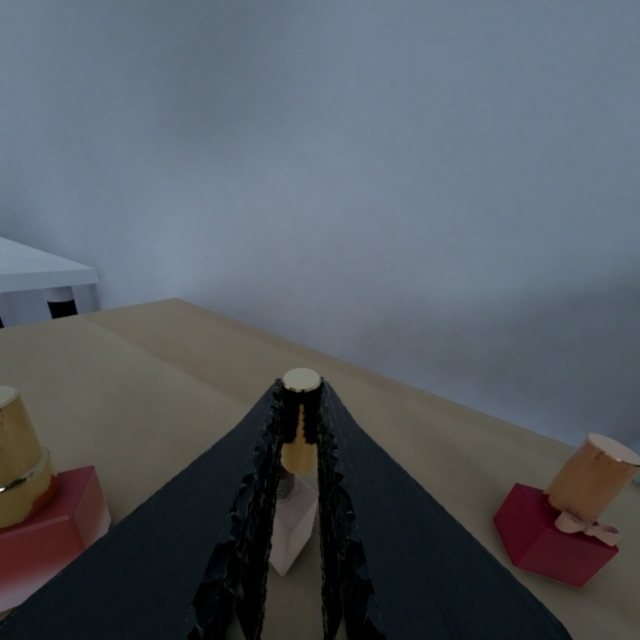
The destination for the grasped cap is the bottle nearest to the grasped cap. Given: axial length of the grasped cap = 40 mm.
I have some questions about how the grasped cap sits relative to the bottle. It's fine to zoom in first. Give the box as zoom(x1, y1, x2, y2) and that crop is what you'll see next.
zoom(210, 360, 350, 500)
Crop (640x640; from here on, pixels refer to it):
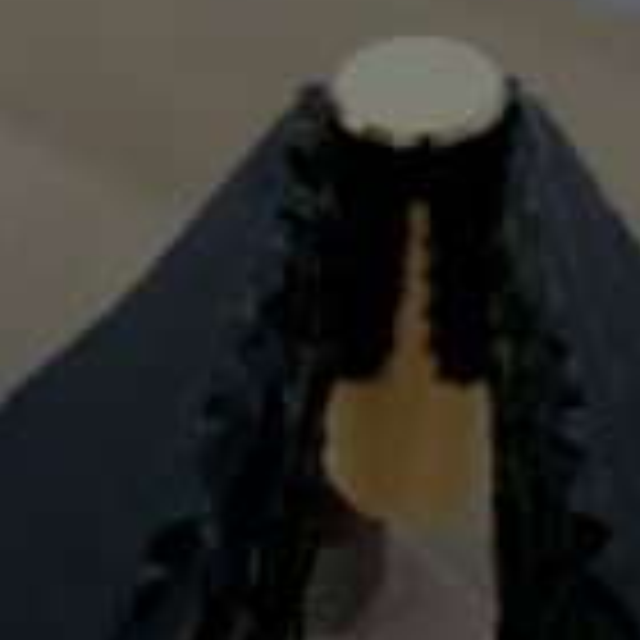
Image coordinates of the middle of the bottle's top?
(335,513)
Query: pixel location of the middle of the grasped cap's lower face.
(411,438)
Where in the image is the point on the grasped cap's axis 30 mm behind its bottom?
(416,177)
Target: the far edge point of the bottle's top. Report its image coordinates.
(343,463)
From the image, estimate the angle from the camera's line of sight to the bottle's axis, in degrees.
35°
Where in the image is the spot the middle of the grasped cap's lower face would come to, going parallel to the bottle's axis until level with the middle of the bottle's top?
(400,514)
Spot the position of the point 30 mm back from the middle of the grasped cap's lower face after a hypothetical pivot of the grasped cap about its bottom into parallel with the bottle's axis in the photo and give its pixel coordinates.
(449,179)
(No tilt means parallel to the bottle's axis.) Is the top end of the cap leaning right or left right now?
Left
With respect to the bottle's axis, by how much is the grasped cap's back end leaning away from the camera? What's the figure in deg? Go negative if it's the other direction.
0
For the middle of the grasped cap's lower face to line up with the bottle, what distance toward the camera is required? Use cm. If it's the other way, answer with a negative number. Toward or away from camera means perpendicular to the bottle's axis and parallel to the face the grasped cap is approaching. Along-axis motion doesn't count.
0.05
